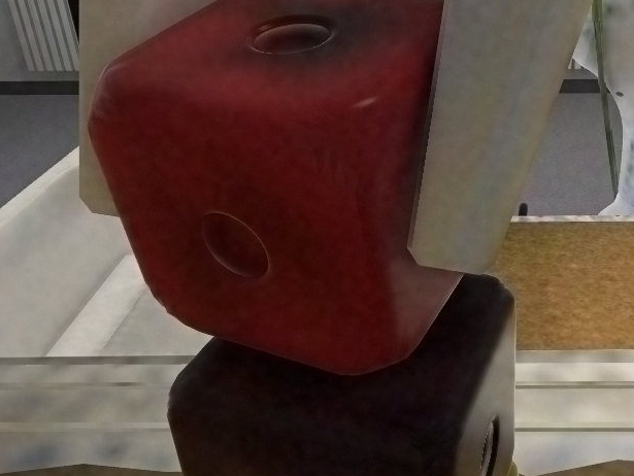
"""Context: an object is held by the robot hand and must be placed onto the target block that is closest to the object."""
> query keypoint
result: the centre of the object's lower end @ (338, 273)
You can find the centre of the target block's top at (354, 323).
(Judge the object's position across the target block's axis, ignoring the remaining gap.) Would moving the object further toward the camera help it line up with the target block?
Yes
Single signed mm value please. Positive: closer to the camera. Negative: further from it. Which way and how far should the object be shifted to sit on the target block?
5
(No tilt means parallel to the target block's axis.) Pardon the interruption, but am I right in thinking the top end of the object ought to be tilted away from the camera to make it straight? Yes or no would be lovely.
Yes
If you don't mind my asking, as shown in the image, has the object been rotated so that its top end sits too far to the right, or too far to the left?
Its top end sits 4° too far to the left.
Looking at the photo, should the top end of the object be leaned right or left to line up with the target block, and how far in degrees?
Right, 4°
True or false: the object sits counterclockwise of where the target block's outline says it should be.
False.
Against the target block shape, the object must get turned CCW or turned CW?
CCW
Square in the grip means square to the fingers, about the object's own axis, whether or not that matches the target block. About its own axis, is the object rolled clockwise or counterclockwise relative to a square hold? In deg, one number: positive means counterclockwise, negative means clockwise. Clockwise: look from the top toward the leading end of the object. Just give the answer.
-6
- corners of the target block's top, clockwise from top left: (295, 239), (513, 271), (441, 444), (160, 386)
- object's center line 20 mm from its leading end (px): (312, 140)
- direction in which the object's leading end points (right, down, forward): [0.05, 0.81, 0.59]
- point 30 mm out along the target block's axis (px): (333, 99)
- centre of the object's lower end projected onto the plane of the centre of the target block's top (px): (341, 301)
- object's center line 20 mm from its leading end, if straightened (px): (323, 130)
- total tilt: 7°
